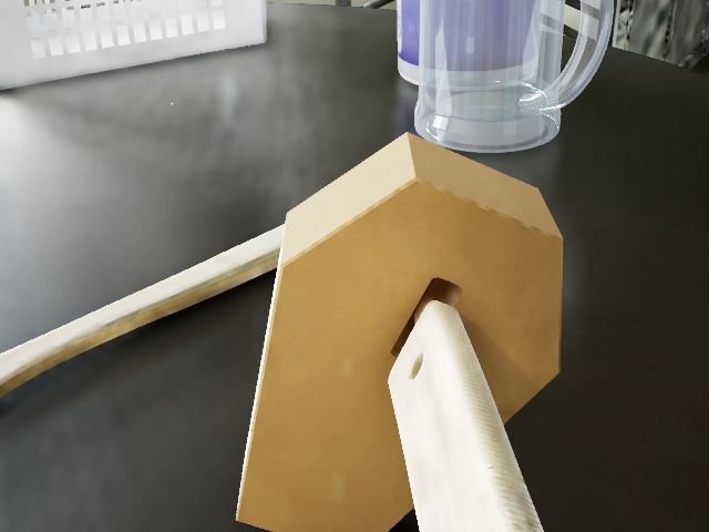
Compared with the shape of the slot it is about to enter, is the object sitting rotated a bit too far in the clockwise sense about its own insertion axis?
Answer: Yes
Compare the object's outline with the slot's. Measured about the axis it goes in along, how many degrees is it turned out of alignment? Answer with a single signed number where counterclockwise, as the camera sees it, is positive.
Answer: -1.5 degrees
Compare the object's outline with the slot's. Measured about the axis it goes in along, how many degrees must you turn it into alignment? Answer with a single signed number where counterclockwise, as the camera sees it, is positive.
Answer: +1.5 degrees
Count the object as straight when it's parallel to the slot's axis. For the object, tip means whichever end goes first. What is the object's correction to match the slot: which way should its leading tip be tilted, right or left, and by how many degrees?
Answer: Right, 2.6 degrees
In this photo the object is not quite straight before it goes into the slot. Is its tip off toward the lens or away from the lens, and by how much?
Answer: Away from the lens, 10.6°
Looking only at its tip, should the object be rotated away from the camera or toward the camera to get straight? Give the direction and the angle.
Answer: Toward the camera, 10.6°
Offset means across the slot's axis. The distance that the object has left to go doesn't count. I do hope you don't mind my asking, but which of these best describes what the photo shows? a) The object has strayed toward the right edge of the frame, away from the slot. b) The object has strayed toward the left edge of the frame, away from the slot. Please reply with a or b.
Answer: b
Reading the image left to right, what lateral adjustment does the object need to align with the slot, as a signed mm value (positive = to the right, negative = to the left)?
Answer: +2.0 mm
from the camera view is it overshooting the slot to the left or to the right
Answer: to the left
